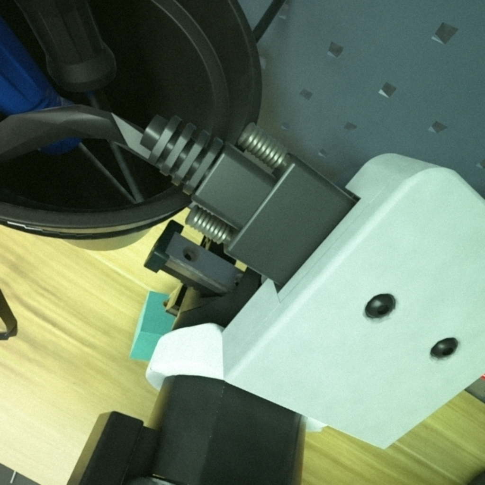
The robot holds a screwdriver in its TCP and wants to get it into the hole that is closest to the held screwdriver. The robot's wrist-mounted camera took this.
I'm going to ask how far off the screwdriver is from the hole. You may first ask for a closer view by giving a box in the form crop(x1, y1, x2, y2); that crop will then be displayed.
crop(100, 250, 200, 350)
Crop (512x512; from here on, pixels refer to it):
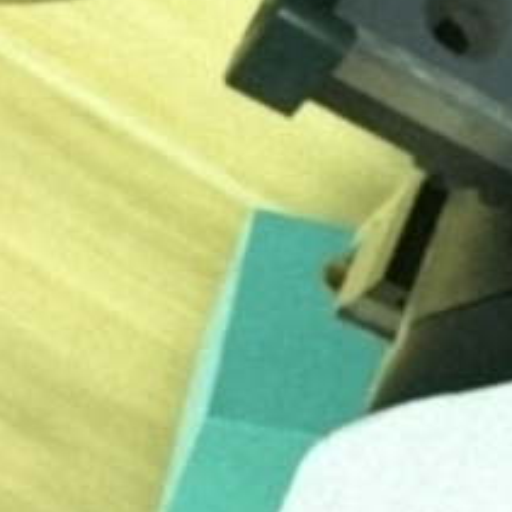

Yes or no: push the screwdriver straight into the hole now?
No. Tilt the screwdriver's back end 12.3 degrees left and 3.4 degrees away from the camera, pivoting on its leading end. Then slide it straight in.

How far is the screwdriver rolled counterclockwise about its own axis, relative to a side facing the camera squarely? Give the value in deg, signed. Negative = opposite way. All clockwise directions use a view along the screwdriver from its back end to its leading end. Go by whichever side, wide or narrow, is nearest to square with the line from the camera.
+25.4
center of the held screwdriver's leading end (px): [348, 261]
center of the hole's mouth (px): [343, 276]
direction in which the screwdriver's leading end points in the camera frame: [-0.58, 0.51, 0.64]
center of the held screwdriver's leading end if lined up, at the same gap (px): [349, 264]
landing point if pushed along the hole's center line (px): [342, 273]
